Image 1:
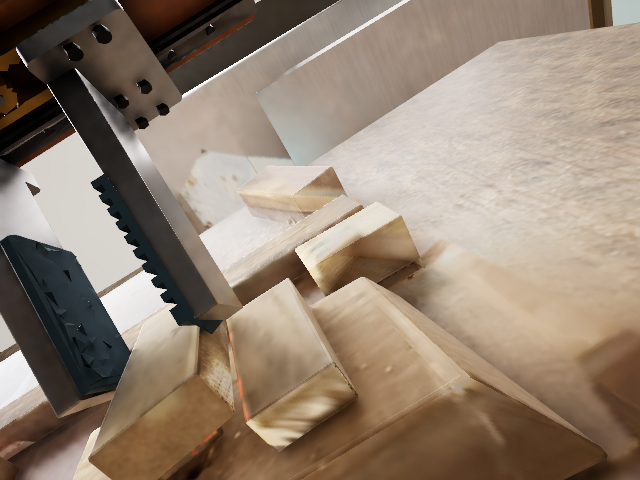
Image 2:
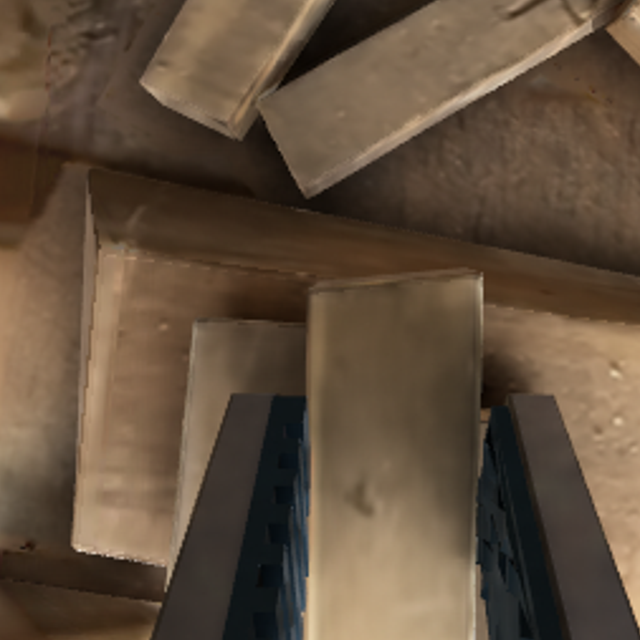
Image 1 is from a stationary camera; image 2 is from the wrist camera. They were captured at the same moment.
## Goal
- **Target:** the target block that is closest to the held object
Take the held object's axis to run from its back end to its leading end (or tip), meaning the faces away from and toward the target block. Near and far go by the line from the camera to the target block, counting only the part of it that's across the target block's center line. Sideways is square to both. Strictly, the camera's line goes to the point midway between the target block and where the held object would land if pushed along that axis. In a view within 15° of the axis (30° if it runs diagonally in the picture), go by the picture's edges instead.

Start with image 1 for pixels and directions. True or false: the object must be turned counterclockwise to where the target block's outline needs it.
False
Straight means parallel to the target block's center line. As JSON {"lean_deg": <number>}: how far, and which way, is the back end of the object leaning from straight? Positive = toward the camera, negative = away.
{"lean_deg": -8.7}
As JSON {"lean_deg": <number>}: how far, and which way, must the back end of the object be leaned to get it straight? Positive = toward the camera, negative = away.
{"lean_deg": 8.7}
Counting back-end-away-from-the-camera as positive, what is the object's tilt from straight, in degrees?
8.7 degrees
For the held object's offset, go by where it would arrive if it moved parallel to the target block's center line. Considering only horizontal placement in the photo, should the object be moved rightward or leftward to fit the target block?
It should be moved rightward.
